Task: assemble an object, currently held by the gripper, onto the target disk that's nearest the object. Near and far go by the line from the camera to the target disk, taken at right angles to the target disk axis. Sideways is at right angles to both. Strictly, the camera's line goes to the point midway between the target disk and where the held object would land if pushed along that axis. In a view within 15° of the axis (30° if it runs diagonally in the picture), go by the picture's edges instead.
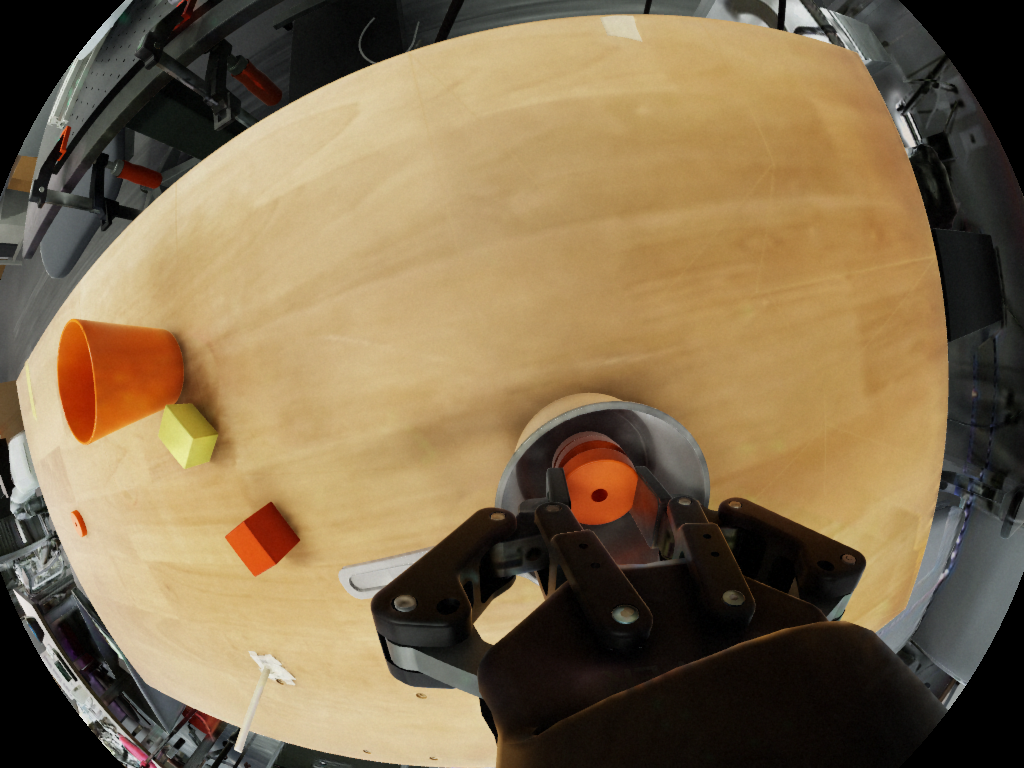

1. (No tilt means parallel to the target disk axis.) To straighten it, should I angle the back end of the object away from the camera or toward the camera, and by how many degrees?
Toward the camera, 12 degrees
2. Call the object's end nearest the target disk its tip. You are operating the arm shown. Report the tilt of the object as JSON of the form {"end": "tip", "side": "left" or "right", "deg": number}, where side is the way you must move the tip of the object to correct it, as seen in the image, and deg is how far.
{"end": "tip", "side": "left", "deg": 6}
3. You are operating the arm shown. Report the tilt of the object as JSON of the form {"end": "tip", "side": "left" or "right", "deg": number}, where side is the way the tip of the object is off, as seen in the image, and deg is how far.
{"end": "tip", "side": "right", "deg": 6}
